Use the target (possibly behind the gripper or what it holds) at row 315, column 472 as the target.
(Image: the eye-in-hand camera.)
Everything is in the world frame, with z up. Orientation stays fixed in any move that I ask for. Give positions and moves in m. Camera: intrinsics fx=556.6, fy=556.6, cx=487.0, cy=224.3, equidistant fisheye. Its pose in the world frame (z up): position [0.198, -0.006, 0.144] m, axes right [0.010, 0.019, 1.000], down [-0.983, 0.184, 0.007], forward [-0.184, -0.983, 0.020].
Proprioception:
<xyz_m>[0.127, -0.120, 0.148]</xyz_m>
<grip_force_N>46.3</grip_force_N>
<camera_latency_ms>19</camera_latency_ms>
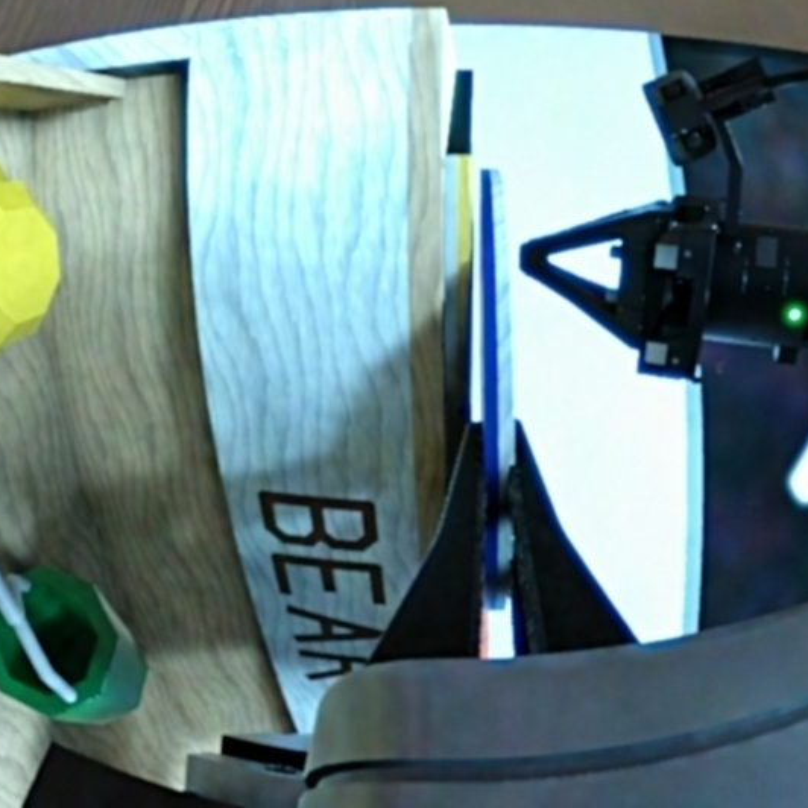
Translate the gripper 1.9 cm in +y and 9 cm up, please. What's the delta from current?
[0.000, 0.019, 0.090]
